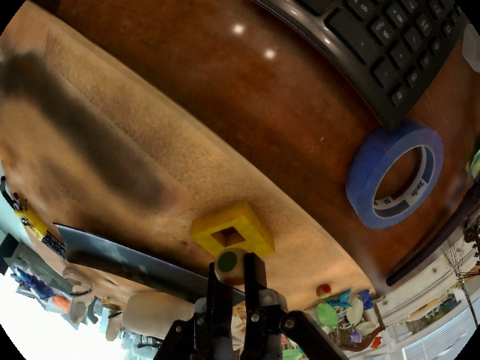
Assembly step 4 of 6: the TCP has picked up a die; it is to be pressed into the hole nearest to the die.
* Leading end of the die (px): (234, 254)
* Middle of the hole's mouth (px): (228, 237)
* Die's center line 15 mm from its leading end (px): (234, 273)
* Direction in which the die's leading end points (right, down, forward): [-0.01, -0.64, 0.76]
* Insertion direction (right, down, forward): [-0.01, -0.58, 0.81]
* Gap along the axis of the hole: 22.9 mm
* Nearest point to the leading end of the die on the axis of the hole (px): (227, 261)
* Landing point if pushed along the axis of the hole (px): (235, 229)
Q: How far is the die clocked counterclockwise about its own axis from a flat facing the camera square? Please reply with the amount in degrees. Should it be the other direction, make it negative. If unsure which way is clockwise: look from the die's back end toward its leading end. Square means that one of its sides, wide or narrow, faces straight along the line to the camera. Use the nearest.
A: +29
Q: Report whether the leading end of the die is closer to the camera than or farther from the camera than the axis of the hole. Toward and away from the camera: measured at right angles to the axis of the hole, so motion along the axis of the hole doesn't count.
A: Closer
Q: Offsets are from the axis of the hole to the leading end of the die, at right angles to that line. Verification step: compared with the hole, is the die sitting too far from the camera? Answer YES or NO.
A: NO
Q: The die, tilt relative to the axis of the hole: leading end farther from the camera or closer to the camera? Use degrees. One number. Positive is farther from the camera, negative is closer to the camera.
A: -4
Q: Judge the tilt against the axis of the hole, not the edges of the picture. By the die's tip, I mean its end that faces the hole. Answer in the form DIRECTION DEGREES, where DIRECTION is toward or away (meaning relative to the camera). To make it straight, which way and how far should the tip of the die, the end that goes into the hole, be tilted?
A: away 4
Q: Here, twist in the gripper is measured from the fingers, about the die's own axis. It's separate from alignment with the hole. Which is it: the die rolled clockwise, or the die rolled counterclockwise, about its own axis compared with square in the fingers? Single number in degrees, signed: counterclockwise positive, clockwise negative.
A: -1
